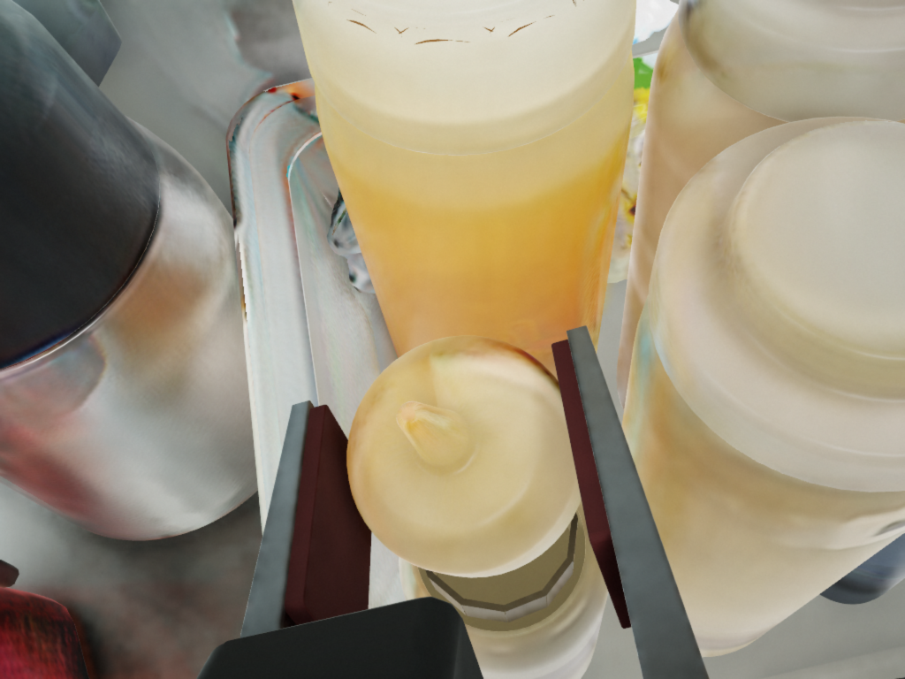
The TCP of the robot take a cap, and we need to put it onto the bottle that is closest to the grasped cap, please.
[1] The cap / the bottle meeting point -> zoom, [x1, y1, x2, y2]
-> [310, 279, 710, 679]
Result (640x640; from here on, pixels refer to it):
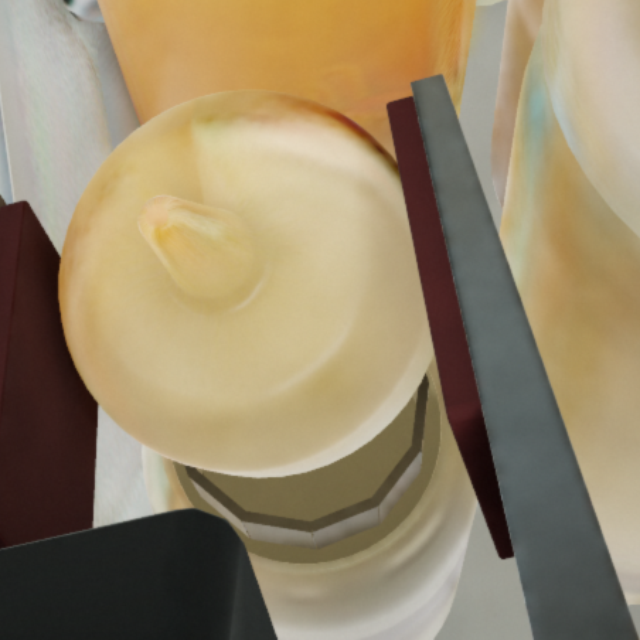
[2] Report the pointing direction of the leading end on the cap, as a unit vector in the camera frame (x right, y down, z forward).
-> [0.26, 0.30, 0.92]
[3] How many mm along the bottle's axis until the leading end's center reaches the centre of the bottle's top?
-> 35.0 mm
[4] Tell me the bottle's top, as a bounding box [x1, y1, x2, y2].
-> [168, 273, 428, 530]
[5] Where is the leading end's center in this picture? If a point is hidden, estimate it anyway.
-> (265, 291)
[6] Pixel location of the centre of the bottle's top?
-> (296, 396)
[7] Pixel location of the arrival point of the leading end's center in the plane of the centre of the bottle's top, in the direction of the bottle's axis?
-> (288, 375)
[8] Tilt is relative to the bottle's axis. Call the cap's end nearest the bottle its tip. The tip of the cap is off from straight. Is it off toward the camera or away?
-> away
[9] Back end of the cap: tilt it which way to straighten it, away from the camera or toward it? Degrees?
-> Away from the camera, 7°
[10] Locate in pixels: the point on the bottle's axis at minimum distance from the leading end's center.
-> (275, 315)
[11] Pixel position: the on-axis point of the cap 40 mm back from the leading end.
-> (160, 218)
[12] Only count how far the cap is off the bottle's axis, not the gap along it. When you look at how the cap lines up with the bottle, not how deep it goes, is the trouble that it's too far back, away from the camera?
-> Yes
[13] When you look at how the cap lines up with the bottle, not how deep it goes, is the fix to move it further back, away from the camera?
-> No
